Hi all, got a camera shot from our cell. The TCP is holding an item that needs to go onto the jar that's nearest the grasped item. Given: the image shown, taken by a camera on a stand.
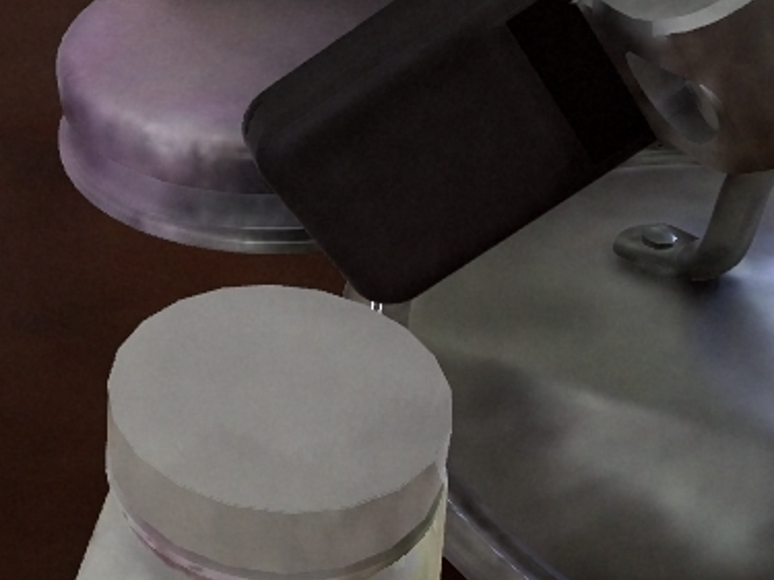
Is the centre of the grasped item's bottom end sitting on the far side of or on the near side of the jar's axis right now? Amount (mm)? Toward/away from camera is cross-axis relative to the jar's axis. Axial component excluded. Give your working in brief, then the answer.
Leading end at (282, 128), jar at (279, 386)
Gap along the axis ≈ 33.8 mm
Pushed straight on, it lands at (263, 391)
Its miss has a component of 6.3 px to the near side
Scale that way ≈ 5.84 px/mm
Offset = 6.3 / 5.84 = 1.1 mm
Answer: 1.1 mm to the near side
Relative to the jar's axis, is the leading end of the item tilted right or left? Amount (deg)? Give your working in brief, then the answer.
Leading end at (282, 128)
10 mm back along its center line: (279, 36)
If it were straight, that would be at (289, 36)
The difference has a component of 10.2 px left
At about 10.55 px/mm, that's 10.2 / 10.55 = 1.0 mm
Its tail end leans asin(1.0 / 10) = 6° that way, so its leading end points right
Answer: 6 degrees right
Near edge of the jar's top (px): (270, 512)
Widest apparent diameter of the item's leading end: 453 px
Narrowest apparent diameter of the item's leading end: 225 px
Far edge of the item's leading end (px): (291, 30)
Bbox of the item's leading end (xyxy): [60, 30, 512, 257]
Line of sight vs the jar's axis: 50 degrees
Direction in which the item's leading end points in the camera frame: [0.07, 0.86, 0.51]
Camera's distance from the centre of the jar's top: 15.5 cm
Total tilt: 6 degrees
